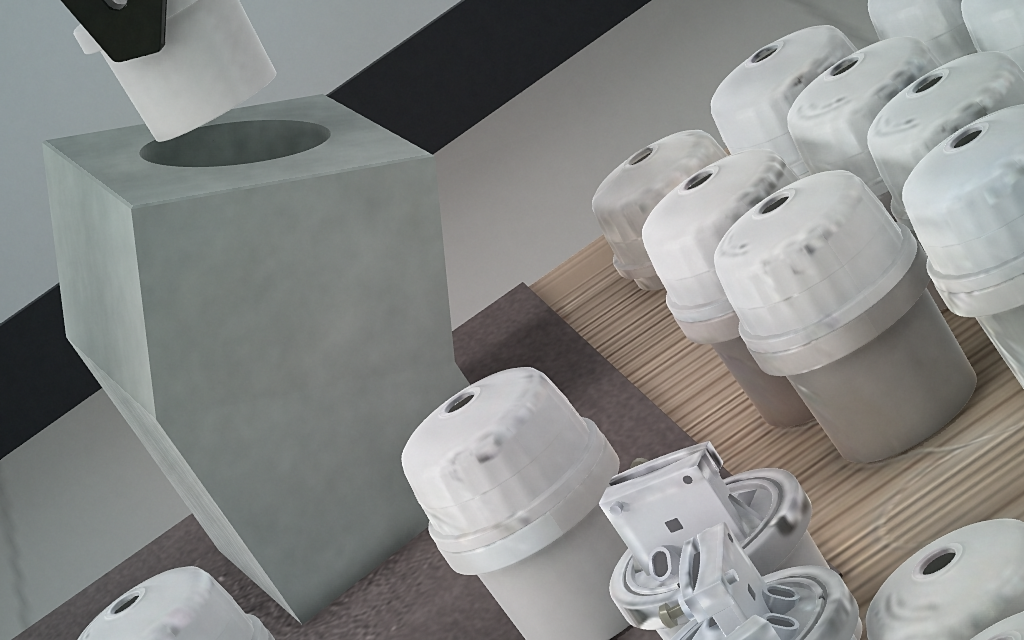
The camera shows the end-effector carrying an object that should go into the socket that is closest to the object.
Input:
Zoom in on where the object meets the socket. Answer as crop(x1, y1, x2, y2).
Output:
crop(20, 0, 380, 360)
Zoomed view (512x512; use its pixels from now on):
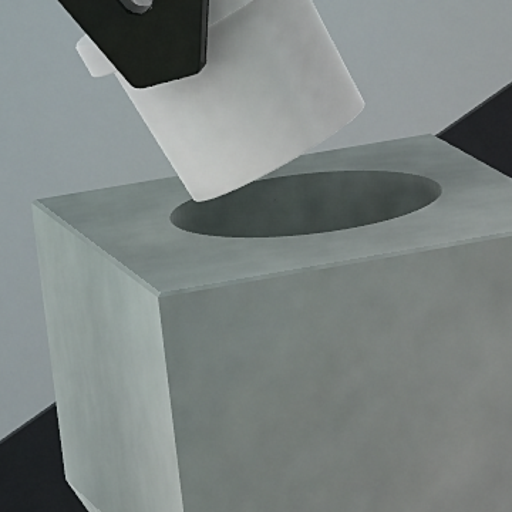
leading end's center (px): (279, 152)
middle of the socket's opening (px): (306, 203)
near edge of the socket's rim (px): (309, 234)
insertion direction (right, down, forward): [0.09, 0.96, 0.27]
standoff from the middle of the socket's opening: 1.09 cm
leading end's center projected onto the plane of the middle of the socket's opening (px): (285, 205)

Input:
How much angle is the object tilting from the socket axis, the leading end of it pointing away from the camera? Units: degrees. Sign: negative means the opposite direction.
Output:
-4

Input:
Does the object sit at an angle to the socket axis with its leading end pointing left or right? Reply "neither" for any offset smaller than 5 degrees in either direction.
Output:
right

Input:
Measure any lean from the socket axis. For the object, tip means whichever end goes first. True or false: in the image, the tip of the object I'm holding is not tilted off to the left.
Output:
True
